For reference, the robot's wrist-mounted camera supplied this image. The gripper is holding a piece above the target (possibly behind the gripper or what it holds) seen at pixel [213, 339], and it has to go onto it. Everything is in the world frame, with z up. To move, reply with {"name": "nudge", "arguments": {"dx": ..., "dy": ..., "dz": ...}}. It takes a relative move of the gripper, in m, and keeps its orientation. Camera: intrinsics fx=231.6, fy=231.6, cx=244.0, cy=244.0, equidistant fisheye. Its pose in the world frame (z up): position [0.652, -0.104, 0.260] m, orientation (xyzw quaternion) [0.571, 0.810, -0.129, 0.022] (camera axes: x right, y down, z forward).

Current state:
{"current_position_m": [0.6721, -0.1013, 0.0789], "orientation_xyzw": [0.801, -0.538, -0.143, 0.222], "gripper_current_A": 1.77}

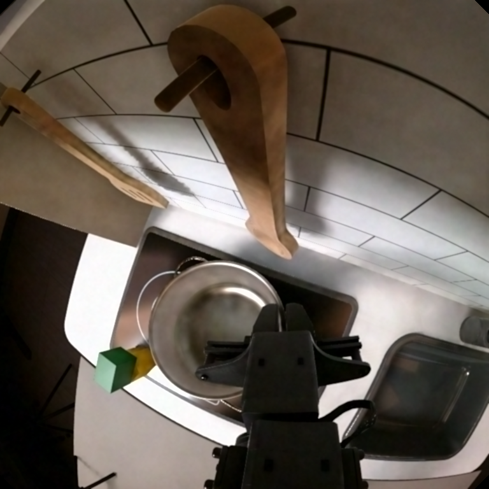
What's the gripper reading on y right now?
-0.1013
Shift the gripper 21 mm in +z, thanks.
{"name": "nudge", "arguments": {"dx": 0.0000, "dy": 0.0000, "dz": 0.0210}}
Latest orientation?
[0.801, -0.538, -0.143, 0.222]
